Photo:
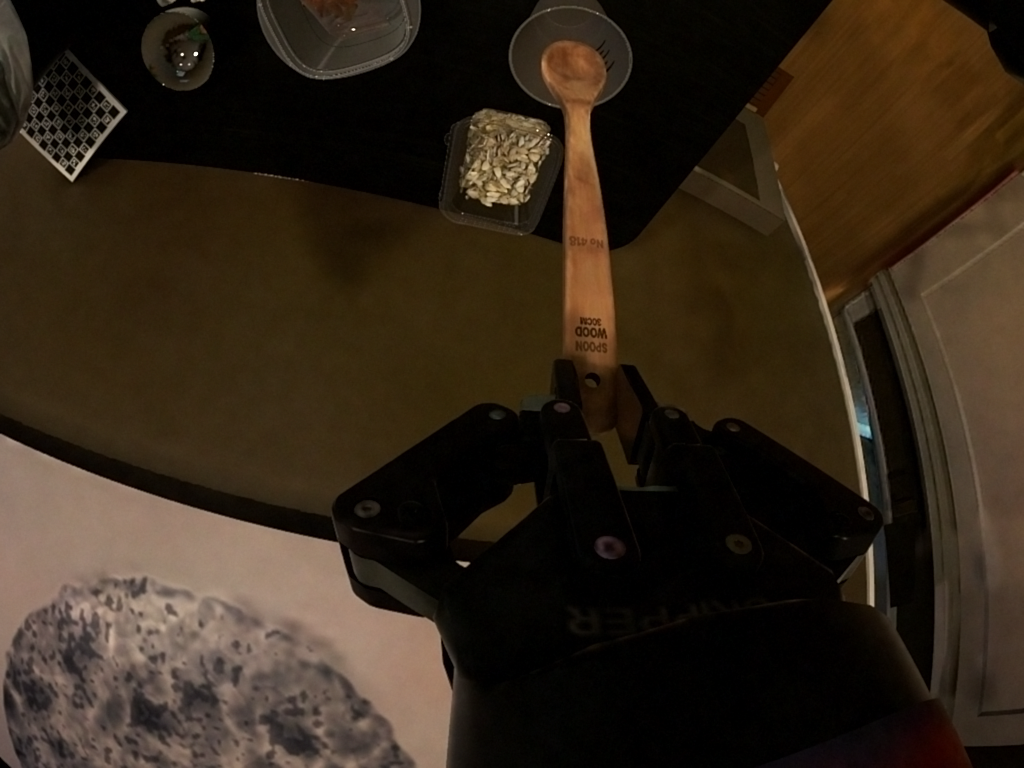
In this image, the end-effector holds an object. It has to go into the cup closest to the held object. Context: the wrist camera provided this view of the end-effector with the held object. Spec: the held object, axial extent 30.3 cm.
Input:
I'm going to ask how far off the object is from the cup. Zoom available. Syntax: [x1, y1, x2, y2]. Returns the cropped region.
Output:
[450, 0, 660, 210]
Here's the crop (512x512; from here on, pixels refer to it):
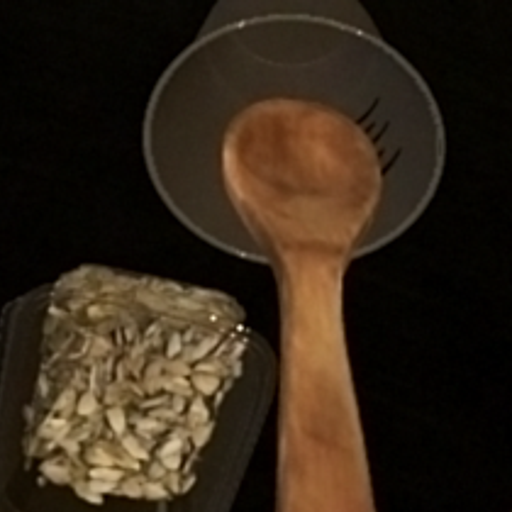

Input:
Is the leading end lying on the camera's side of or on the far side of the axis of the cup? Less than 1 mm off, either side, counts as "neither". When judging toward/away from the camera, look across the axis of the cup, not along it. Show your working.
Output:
Leading end at [296, 107], cup at [294, 147]
Gap along the axis ≈ 1.7 mm
Pushed straight in, it lands at [296, 105]
Its miss has a component of 42.3 px towards the camera
Scale that way ≈ 2.62 px/mm
Offset = 42.3 / 2.62 = 16.1 mm
Answer: camera's side

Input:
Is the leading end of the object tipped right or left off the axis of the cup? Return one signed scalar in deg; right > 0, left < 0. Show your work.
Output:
Leading end at [296, 107]
50 mm back along its center line: [302, 174]
If it were straight, that would be at [298, 165]
The difference has a component of 3.4 px right
At about 3.52 px/mm, that's 3.4 / 3.52 = 1.0 mm
Its tail end leans asin(1.0 / 50) = 1° that way, so its leading end points left
Answer: -1
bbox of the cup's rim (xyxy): [150, 21, 438, 262]
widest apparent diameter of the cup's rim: 288 px
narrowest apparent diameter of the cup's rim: 239 px
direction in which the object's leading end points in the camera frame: [0.06, -0.93, 0.37]
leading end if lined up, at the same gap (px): [294, 149]
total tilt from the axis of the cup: 4 deg
